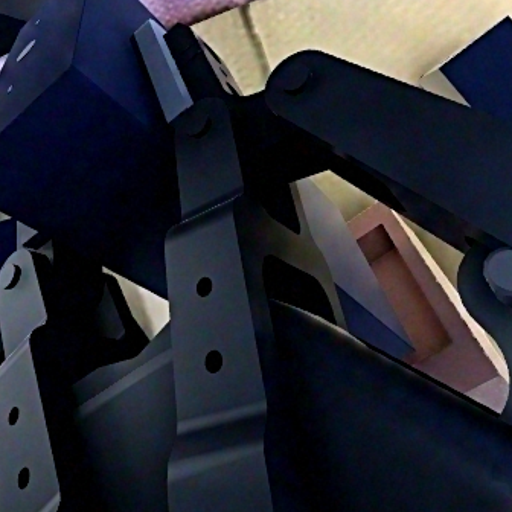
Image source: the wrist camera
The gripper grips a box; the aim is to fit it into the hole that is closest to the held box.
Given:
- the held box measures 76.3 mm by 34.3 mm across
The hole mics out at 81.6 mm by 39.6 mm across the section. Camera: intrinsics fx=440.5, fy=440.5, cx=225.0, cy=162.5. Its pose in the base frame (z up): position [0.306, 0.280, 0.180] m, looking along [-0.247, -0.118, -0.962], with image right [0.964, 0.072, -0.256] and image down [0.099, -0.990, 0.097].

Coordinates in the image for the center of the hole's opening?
[375, 294]
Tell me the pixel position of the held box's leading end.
[337, 287]
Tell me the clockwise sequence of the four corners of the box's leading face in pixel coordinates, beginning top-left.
[281, 243], [337, 207], [416, 351], [337, 392]
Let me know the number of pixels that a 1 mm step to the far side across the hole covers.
1.6
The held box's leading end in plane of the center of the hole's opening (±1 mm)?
no
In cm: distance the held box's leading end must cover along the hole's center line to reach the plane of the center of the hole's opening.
2.7 cm
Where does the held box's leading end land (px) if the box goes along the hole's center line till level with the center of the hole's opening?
[370, 320]
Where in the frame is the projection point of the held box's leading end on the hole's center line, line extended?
[343, 261]
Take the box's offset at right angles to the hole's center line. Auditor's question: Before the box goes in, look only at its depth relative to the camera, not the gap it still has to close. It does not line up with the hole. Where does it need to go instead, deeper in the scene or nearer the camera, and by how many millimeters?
Deeper in the scene, 9 mm
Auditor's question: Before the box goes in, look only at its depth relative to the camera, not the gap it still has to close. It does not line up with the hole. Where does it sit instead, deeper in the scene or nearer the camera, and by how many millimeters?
Nearer the camera, 9 mm
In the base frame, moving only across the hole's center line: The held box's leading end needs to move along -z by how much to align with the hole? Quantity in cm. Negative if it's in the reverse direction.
+1.1
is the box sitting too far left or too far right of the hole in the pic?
too far left
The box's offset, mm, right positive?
-10 mm
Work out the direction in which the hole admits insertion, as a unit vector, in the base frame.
[0.62, -0.65, -0.43]
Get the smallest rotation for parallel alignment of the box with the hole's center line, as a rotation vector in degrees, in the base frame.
[-10, -11, 1]
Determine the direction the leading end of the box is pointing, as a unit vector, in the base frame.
[0.50, -0.56, -0.65]
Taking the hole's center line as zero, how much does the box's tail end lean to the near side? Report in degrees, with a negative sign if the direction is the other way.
+15
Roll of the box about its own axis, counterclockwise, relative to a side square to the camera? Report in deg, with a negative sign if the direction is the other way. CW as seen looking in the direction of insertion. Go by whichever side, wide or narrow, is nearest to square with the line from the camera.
-24
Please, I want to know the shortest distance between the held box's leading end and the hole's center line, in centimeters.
1.4 cm
